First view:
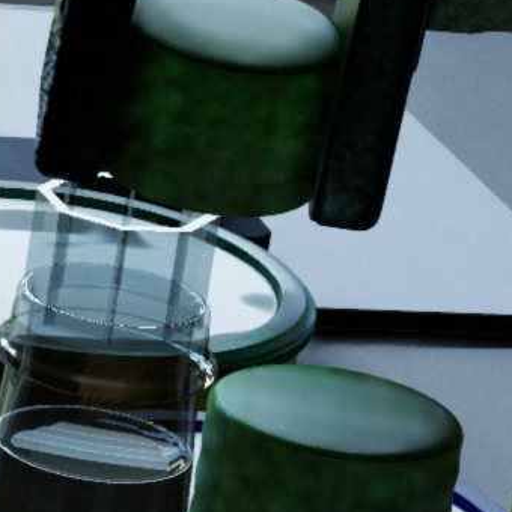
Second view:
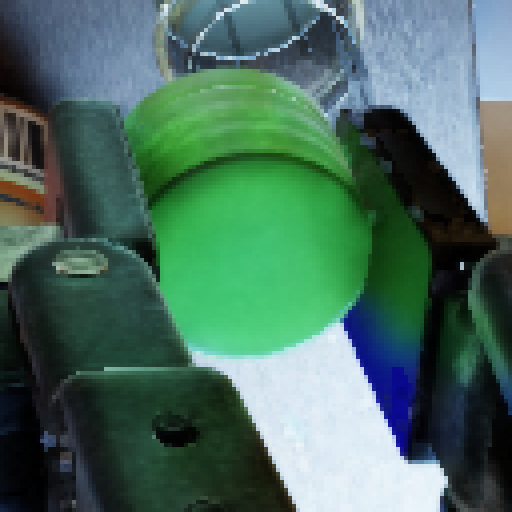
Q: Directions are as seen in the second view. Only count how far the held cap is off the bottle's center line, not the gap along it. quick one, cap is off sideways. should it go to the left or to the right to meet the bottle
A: to the right

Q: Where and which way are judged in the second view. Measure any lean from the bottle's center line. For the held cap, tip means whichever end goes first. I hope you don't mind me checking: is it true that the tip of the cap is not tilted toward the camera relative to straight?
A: Yes

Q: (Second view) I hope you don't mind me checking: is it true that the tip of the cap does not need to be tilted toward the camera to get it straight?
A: No

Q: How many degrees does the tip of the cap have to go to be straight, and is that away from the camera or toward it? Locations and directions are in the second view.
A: 7°, toward the camera
